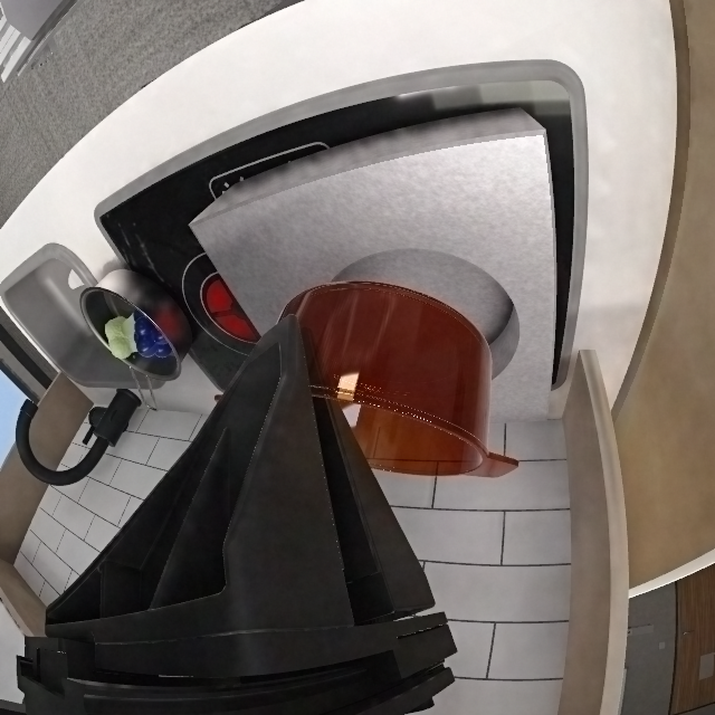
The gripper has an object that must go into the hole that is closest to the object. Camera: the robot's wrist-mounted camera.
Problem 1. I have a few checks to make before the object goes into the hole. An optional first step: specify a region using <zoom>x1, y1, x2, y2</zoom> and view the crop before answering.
<zoom>220, 130, 630, 540</zoom>
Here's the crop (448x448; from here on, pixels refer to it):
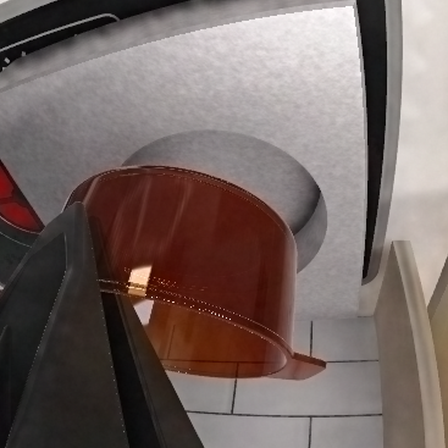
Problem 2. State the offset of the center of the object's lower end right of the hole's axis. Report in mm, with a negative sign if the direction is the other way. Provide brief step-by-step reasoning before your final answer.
Leading end at (179, 237), hole at (215, 227)
Gap along the axis ≈ 14.6 mm
Pushed straight in, it lands at (185, 208)
Its miss has a component of 32.0 px left
Scale that way ≈ 2.66 px/mm
Offset = 32.0 / 2.66 = 12.0 mm
=> -12.0
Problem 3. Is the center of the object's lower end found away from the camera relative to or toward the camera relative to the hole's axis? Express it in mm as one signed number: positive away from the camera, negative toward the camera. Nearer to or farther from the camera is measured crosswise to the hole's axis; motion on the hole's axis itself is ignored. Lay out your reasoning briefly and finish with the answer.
Leading end at (179, 237), hole at (215, 227)
Gap along the axis ≈ 14.6 mm
Pushed straight in, it lands at (185, 208)
Its miss has a component of 12.6 px toward the camera
Scale that way ≈ 1.91 px/mm
Offset = 12.6 / 1.91 = 6.6 mm
=> -6.6
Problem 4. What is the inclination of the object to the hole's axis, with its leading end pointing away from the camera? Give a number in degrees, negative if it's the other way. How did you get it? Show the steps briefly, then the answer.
Leading end at (179, 237)
30 mm back along its center line: (159, 319)
If it were straight, that would be at (163, 309)
The difference has a component of 12.2 px away from the camera
At about 1.69 px/mm, that's 12.2 / 1.69 = 7.2 mm
Its back end leans asin(7.2 / 30) = 14° that way, so its leading end points toward the camera
=> -14
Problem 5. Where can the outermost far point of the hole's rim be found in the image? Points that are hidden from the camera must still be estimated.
(200, 290)
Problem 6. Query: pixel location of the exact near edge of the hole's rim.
(234, 132)
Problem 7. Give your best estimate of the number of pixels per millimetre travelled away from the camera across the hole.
1.9
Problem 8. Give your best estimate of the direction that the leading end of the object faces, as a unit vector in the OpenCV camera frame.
[0.24, -0.87, 0.44]
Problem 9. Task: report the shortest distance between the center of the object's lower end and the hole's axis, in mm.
13.7 mm
